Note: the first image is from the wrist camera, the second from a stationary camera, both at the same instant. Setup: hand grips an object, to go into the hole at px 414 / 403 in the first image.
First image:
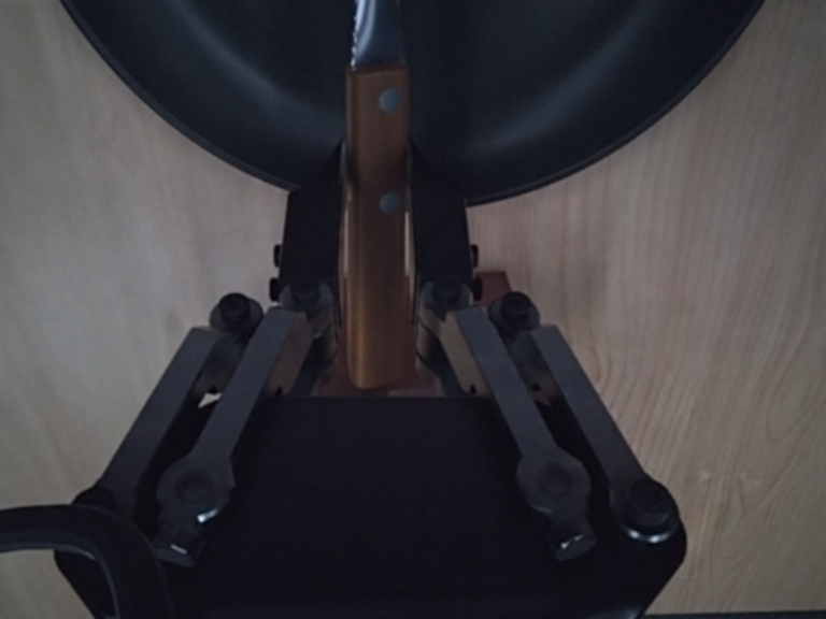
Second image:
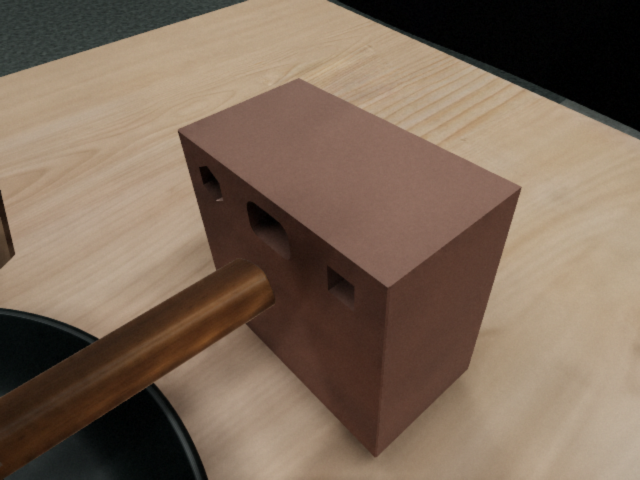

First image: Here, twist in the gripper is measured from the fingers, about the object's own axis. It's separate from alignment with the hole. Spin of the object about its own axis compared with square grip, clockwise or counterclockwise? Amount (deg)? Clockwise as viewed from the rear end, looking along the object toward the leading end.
22 degrees counterclockwise
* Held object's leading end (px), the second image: [259, 278]

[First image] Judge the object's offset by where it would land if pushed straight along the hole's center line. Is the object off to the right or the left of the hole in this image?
The left

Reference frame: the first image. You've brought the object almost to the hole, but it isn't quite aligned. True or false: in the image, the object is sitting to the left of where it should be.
True
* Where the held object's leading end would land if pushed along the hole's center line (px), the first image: [376, 403]
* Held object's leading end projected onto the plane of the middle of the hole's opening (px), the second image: [295, 255]
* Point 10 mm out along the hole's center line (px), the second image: [238, 247]
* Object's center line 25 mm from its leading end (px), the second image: [172, 332]
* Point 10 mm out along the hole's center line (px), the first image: [415, 380]
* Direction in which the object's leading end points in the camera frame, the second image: [0.75, -0.47, 0.46]
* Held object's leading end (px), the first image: [376, 375]

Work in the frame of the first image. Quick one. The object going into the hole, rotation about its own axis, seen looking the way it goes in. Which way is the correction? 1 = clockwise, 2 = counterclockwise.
1
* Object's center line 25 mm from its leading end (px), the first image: [375, 312]
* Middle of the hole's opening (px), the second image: [267, 229]

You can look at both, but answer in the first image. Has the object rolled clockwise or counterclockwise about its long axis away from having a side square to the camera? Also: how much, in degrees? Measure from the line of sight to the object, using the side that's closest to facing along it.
22 degrees counterclockwise
